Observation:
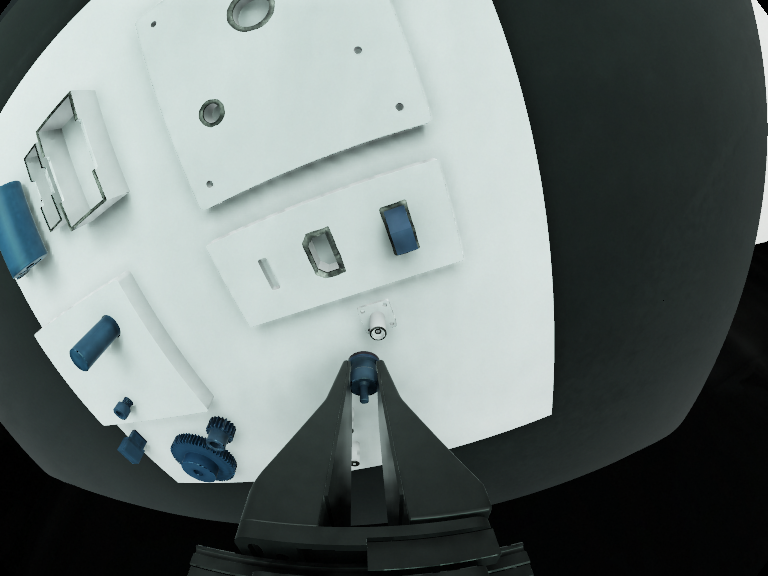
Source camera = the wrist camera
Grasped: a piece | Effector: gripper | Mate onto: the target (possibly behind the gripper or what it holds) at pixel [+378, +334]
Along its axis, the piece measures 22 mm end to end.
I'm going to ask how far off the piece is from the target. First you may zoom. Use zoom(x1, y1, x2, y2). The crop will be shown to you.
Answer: zoom(310, 310, 430, 430)
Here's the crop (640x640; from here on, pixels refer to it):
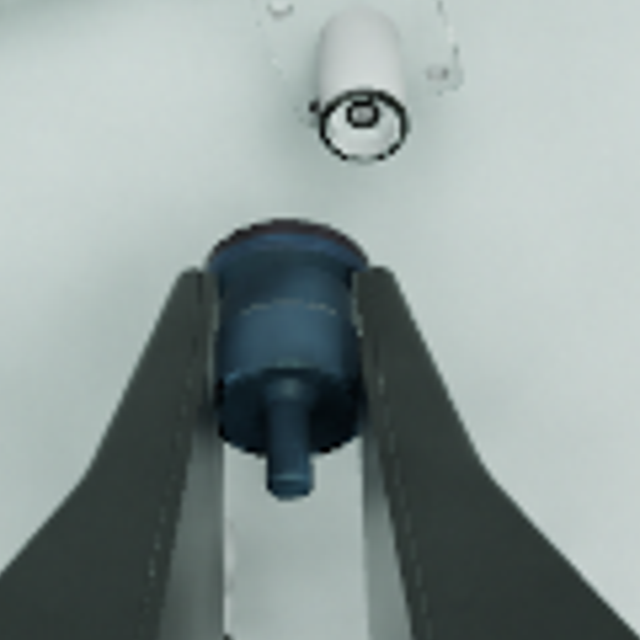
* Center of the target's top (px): (364, 128)
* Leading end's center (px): (287, 272)
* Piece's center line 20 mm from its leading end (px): (289, 470)
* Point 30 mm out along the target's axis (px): (375, 349)
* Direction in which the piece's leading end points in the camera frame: [-0.05, -0.59, 0.81]
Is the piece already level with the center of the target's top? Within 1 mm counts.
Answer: No
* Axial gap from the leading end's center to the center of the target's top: 19.7 mm
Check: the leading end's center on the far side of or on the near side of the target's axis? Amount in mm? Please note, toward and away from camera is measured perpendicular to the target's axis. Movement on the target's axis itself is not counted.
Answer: Far side, 0.6 mm
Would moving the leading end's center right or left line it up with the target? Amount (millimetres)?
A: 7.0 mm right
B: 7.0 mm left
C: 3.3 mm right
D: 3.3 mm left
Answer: A
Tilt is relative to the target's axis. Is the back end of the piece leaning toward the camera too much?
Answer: No
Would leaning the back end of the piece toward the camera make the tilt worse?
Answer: No
